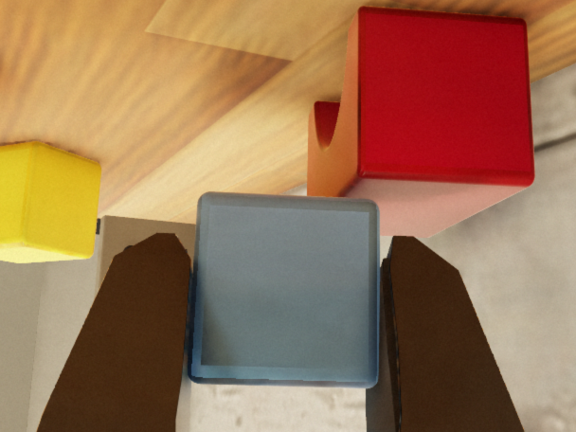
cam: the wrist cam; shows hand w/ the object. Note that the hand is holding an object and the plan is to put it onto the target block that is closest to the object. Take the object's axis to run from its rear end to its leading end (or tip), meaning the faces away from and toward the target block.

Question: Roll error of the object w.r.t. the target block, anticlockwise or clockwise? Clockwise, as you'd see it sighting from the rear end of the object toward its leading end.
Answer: Anticlockwise

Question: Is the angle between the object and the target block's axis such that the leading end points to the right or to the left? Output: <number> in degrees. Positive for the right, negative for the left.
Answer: 0.4

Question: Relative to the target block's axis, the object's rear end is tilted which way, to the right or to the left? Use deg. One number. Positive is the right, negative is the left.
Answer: -0.4

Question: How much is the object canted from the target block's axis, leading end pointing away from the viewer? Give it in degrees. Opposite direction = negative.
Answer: 0.4

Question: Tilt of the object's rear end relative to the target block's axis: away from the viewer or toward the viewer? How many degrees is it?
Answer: 0.4° toward

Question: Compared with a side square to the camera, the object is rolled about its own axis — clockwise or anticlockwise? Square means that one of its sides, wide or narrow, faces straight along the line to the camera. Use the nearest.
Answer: Clockwise

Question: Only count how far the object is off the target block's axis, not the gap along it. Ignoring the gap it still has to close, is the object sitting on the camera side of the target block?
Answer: Yes

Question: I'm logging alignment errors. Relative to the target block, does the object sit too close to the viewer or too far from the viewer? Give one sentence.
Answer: It sits too close to the viewer.
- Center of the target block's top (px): [401, 214]
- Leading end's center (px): [278, 227]
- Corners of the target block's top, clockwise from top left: [357, 174], [539, 184], [430, 241], [304, 235]
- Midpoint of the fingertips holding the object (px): [283, 268]
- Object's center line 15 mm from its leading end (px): [275, 307]
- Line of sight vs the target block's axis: 79.0°
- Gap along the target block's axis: 3.8 mm
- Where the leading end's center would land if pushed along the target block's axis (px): [279, 207]
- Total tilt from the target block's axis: 0.6°
